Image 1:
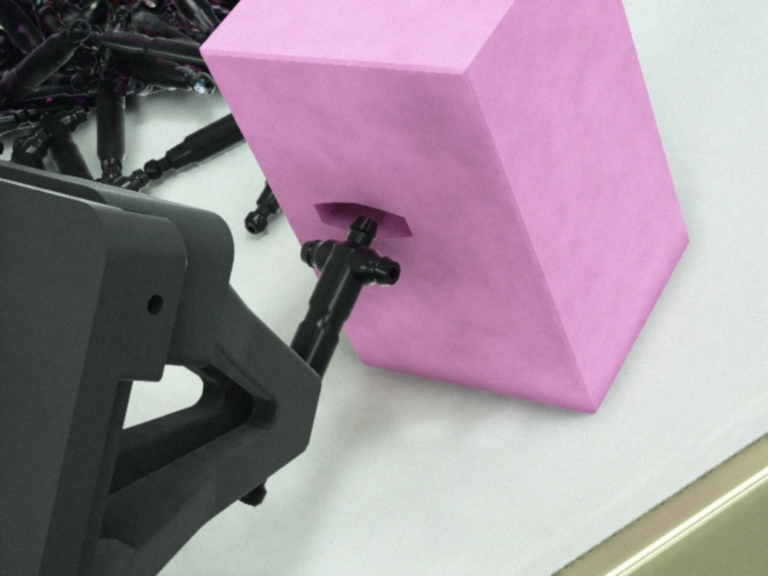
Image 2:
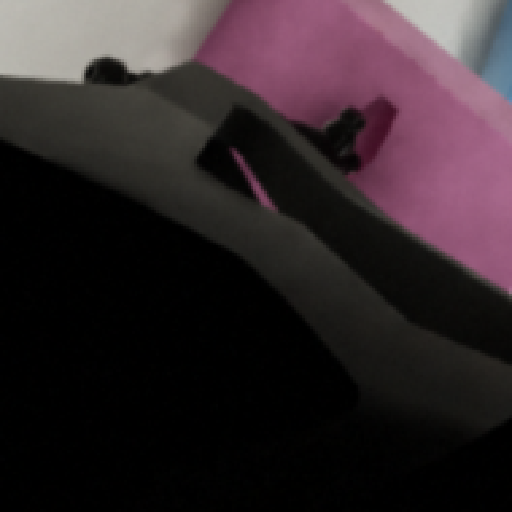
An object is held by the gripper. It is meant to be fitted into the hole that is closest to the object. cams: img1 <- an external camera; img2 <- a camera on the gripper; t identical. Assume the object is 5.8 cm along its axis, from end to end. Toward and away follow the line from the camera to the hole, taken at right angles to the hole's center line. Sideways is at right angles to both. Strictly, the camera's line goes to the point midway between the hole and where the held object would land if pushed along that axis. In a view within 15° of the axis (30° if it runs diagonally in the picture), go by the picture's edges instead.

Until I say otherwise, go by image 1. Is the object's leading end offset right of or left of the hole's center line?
Right

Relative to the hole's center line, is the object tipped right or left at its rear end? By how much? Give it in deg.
12° right

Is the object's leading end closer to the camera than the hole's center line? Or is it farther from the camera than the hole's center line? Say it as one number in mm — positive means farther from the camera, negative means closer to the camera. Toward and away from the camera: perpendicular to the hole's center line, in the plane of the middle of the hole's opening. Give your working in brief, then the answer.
Image 1: leading end at [367, 220], hole at [362, 220]
Image 2: leading end at [352, 163], hole at [359, 142]
Let g be the gap along the axis, d the offset away from image 1's camera, and s the offset to the right in image 1
s ≈ 0.9 mm
In image 1 it looks -0.4 mm out along the axis: 0.85 g + 0.53 d = -0.4
In image 2 it looks 4.1 mm across the axis (down is positive): -1.0 d - 0.04 s = 4.1
Solving: g = 2.1 mm, d = -4.1 mm
=> -4.1

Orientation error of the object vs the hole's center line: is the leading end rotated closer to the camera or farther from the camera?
Closer
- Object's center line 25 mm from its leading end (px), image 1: [315, 339]
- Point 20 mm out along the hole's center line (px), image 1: [310, 293]
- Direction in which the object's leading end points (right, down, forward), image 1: [0.38, -0.90, 0.20]
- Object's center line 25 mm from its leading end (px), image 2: [265, 133]
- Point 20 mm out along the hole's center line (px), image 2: [311, 149]
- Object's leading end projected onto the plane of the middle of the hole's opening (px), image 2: [357, 162]
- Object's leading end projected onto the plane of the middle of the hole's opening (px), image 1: [372, 213]

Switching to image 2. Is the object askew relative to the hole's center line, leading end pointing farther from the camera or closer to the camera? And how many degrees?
11° closer

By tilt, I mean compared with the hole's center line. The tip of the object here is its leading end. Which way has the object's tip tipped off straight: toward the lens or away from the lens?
Toward the lens, by 11°.
